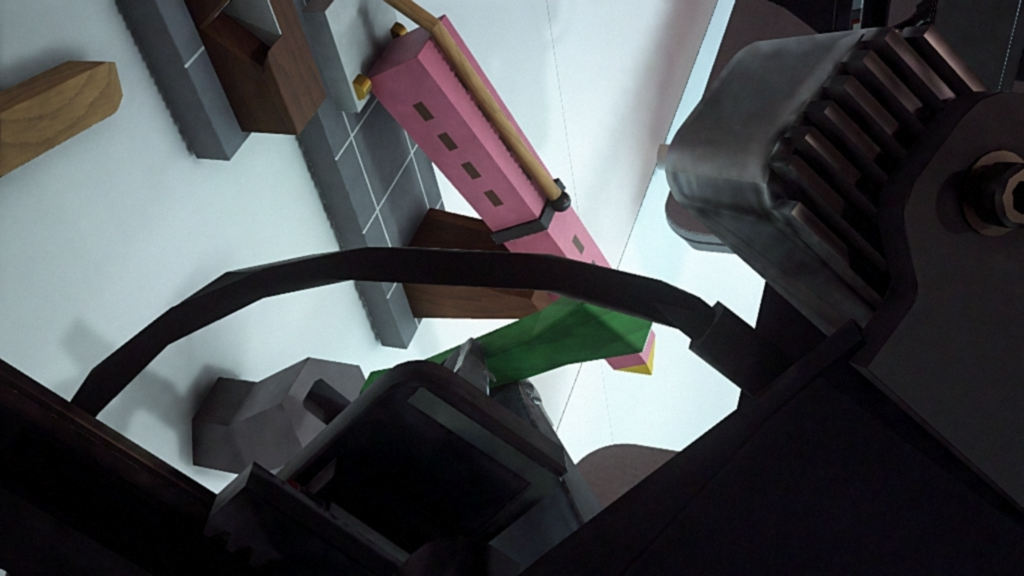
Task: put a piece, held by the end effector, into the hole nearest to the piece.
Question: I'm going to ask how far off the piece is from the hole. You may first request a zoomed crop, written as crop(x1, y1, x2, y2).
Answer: crop(270, 146, 700, 576)
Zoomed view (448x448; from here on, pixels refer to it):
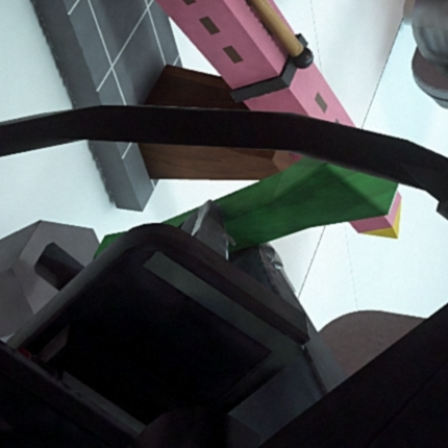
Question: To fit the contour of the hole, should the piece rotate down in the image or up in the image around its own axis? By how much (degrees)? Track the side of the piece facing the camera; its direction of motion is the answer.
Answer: up, 3.0°
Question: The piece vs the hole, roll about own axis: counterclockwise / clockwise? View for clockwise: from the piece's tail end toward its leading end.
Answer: counterclockwise
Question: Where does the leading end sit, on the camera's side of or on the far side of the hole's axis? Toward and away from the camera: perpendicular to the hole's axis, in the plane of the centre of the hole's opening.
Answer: camera's side
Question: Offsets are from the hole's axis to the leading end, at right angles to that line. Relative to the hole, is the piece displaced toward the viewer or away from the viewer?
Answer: Toward the viewer
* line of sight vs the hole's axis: 32.7°
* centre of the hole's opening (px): [67, 274]
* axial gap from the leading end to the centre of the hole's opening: 32 mm
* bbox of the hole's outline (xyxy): [31, 239, 100, 310]
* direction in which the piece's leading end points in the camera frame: [-0.58, 0.27, 0.77]
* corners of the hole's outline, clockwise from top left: [50, 239], [100, 279], [84, 310], [31, 269]
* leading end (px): [123, 265]
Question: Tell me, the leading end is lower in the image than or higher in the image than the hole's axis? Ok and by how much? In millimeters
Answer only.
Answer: lower, 3 mm
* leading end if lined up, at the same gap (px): [136, 247]
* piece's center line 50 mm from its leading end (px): [246, 218]
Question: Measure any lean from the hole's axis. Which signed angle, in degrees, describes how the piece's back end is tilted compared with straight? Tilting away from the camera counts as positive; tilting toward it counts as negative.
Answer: -5.1°
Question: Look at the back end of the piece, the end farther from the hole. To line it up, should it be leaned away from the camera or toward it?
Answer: Away
